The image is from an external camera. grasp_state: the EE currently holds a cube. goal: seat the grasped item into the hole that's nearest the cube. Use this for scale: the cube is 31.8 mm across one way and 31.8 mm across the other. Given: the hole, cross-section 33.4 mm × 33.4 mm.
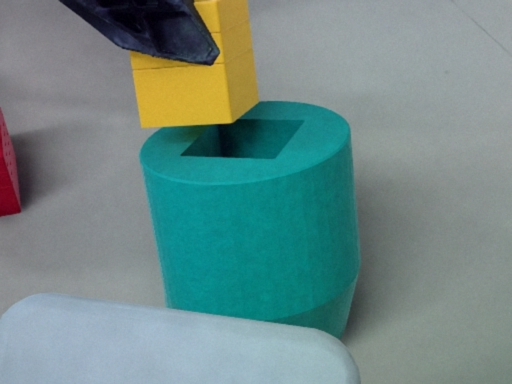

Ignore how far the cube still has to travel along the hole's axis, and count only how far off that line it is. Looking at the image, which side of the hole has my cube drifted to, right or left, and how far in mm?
Left, 13 mm

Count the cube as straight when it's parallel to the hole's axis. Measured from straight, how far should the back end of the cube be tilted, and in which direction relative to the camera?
8°, toward the camera

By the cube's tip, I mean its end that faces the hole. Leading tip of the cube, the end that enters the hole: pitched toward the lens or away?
Toward the lens

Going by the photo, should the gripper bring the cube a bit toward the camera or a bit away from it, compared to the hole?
A bit toward the camera, 5 mm.
